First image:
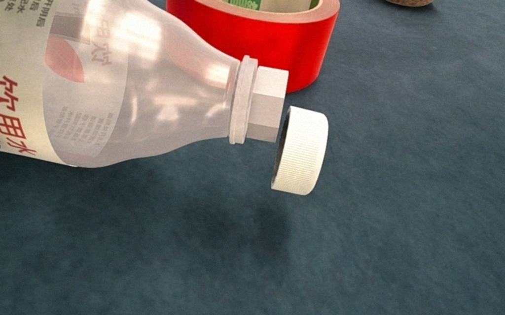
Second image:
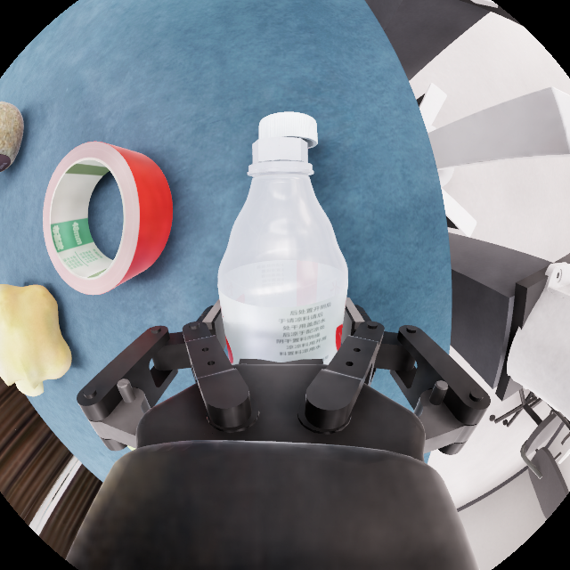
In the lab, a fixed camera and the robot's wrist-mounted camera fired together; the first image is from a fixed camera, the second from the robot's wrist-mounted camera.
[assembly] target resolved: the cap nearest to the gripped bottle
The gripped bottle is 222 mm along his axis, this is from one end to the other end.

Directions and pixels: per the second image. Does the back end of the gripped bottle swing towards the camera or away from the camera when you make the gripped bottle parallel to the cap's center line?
towards
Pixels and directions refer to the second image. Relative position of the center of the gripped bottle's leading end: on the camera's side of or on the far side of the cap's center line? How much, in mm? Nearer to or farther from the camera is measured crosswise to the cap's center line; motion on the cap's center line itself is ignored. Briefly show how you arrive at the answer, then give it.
The second image: leading end at (279, 142), cap at (288, 144)
The first image: leading end at (282, 106), cap at (280, 147)
Let g be the gap along the axis, d the offset away from the second image's camera, and s the offset to the right in the second image
s ≈ -4.3 mm
In the second image it looks -0.9 mm out along the axis: 0.97 g + 0.26 d = -0.9
In the first image it looks -14.4 mm across the axis (down is positive): 0.78 d + 0.62 s = -14.4
Solving: g = 3.1 mm, d = -15.0 mm
=> 15.0 mm to the camera's side
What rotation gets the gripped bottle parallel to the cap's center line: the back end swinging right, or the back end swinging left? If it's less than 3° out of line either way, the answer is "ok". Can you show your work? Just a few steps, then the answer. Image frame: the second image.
Leading end at (279, 142)
50 mm back along its center line: (281, 241)
If it were straight, that would be at (281, 242)
The difference has a component of 0.1 px right
At about 2.0 px/mm, that's 0.1 / 2.0 = 0.0 mm
Its back end leans asin(0.0 / 50) = 0° that way
=> ok
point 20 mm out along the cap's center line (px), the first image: (228, 135)
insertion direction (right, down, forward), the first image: [0.98, 0.22, 0.01]
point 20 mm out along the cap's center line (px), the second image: (288, 178)
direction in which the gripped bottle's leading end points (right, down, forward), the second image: [-0.02, -0.93, -0.37]
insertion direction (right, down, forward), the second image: [-0.02, -0.95, -0.31]
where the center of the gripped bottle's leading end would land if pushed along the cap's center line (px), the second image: (279, 136)
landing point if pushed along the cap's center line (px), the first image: (290, 108)
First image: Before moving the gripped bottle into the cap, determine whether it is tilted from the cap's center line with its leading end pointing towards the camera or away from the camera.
towards
